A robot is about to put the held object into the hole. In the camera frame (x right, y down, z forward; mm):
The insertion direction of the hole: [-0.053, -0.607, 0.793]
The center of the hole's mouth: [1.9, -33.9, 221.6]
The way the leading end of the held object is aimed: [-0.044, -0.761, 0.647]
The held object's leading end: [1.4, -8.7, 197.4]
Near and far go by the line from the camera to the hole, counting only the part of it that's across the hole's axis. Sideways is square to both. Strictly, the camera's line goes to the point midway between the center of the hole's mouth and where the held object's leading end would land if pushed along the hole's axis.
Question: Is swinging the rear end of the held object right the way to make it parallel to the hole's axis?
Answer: Yes

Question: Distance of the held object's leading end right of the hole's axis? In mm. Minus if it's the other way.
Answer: -2.8

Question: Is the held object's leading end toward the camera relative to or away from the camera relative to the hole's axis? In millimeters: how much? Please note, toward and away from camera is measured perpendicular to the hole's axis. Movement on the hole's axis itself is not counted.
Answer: 5.0 mm away

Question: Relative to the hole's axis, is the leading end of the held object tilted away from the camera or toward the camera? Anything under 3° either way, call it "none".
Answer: Toward
